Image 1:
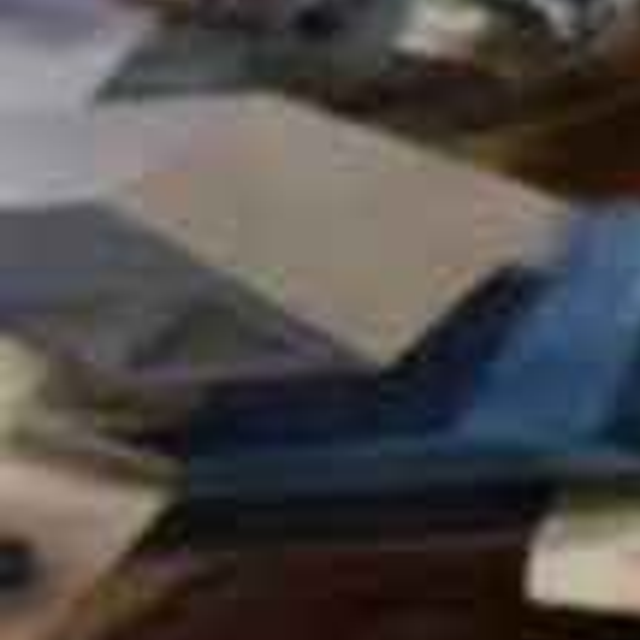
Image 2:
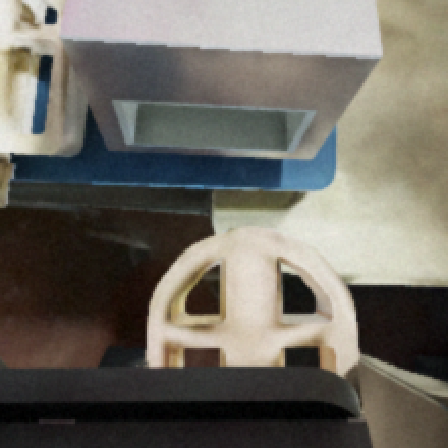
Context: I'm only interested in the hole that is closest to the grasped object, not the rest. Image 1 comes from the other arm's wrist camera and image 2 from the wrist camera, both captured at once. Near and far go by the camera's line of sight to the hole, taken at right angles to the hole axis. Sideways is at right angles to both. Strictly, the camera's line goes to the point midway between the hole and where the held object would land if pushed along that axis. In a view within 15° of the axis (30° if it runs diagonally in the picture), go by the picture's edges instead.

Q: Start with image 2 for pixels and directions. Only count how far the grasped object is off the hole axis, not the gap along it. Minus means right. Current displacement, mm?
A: -13.5 mm
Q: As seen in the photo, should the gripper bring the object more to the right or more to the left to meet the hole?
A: It should bring it more to the left.
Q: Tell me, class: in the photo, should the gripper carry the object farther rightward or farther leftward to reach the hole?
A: It should carry it farther leftward.
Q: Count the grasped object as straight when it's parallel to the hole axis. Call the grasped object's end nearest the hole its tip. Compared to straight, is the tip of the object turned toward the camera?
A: Yes
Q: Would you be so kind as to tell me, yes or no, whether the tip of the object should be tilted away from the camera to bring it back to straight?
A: Yes
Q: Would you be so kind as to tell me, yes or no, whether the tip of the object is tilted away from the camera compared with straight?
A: No
